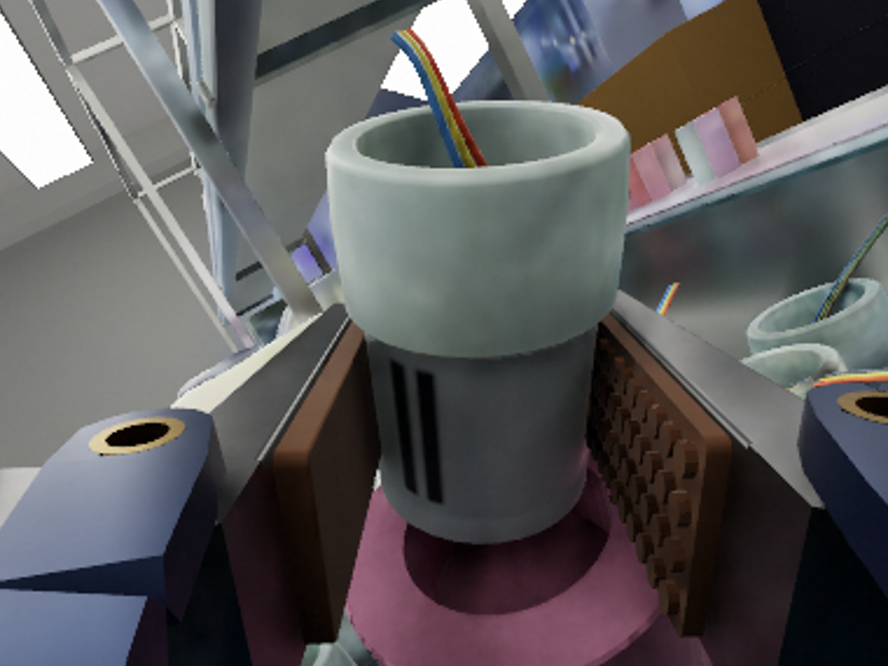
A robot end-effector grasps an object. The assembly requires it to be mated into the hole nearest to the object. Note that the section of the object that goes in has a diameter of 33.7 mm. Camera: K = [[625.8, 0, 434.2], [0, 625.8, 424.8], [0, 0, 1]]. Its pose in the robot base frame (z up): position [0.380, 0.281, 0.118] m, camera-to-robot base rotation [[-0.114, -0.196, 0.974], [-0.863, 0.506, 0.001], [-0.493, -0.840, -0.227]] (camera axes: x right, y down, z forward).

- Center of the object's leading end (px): (481, 468)
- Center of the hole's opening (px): (502, 521)
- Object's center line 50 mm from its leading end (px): (475, 153)
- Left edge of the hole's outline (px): (403, 560)
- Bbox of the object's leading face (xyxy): [381, 408, 584, 546]
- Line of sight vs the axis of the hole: 44°
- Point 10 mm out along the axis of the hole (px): (485, 479)
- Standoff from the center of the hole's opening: 5 mm
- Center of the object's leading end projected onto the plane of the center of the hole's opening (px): (490, 491)
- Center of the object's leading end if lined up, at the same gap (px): (493, 499)
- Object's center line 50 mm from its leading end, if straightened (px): (365, 176)
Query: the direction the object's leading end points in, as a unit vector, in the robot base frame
[0.44, 0.35, -0.83]
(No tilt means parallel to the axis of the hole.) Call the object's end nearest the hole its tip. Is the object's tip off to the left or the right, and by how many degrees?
The left, 15°
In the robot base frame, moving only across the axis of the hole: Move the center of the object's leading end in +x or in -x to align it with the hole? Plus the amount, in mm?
-x, 7 mm
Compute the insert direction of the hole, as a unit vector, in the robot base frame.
[0.39, 0.10, -0.92]
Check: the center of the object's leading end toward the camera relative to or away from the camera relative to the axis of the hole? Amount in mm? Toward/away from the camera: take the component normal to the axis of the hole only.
Away, 8 mm
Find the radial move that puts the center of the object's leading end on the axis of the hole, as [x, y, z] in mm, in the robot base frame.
[-7.1, 1.0, -2.9]
